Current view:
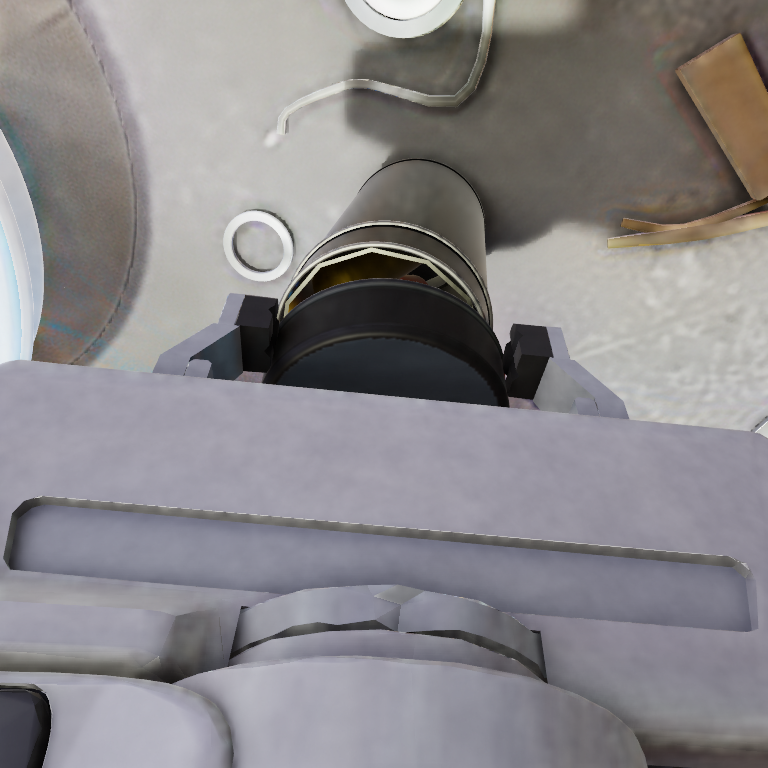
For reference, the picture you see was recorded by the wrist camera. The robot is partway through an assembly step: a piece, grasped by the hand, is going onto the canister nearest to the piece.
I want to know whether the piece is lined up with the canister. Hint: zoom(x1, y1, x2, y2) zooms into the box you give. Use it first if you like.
zoom(180, 160, 590, 570)
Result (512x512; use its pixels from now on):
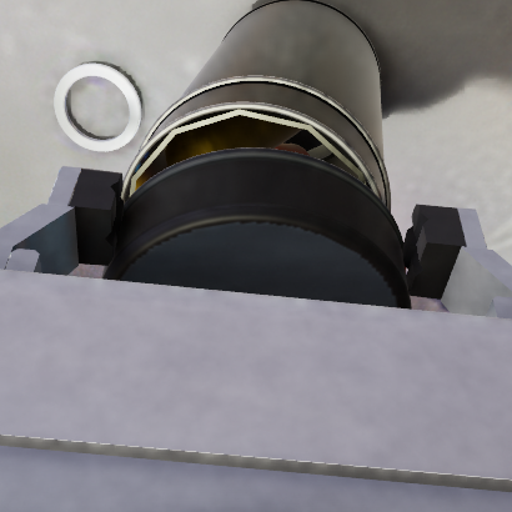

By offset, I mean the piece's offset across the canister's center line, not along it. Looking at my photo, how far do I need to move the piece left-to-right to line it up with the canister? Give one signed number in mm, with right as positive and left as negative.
-4.5 mm

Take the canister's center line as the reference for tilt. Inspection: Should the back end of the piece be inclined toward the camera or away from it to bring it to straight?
The back end should be inclined 13° toward the camera.

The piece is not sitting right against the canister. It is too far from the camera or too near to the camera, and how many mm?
Too far from the camera, by 3.2 mm.

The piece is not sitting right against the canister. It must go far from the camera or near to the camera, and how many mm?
Near to the camera, by 3.2 mm.
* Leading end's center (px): (255,272)
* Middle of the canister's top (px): (249,237)
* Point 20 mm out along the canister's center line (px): (239,269)
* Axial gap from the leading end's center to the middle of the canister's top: 12.8 mm
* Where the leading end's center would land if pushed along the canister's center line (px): (261,251)
